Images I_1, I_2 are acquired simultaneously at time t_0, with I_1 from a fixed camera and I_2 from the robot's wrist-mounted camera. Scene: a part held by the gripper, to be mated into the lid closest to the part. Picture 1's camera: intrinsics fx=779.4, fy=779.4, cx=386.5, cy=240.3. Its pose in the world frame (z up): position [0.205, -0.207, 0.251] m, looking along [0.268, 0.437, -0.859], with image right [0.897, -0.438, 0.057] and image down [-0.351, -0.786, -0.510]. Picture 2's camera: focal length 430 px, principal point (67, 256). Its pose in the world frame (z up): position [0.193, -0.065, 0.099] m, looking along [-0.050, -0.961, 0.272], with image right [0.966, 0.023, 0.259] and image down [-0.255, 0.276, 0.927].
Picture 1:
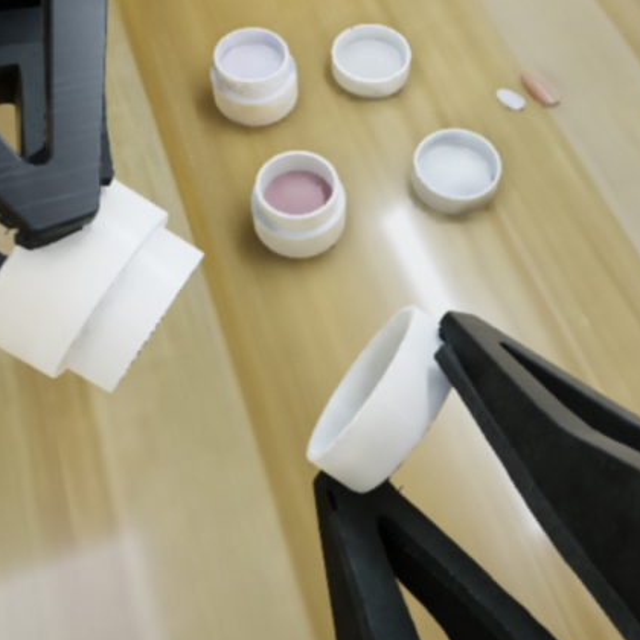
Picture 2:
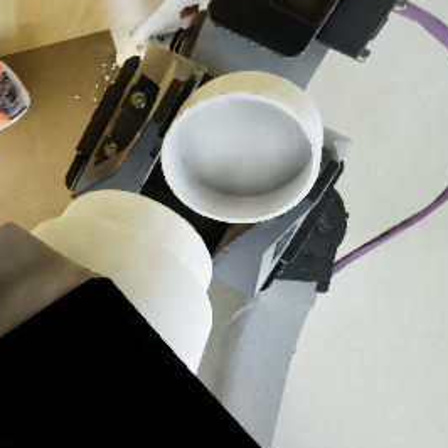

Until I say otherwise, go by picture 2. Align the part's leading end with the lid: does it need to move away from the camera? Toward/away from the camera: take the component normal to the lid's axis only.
No

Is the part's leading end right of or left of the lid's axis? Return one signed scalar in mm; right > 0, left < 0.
-12.0

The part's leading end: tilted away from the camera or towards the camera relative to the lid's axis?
Towards

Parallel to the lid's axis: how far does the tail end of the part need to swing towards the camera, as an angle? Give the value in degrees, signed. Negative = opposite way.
4
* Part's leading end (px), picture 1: (159, 321)
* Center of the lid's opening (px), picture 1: (359, 379)
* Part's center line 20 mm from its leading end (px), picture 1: (58, 260)
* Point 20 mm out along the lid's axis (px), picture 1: (270, 316)
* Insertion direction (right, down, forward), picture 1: [0.80, 0.59, 0.11]
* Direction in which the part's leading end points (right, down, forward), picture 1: [0.82, 0.55, 0.17]
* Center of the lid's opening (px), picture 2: (233, 164)
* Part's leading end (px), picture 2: (131, 253)
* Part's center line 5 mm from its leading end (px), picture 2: (121, 273)
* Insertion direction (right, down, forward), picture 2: [0.42, -0.67, 0.61]
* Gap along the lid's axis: 35.4 mm
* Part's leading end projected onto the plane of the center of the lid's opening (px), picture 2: (181, 152)
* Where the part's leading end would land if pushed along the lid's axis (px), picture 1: (321, 433)
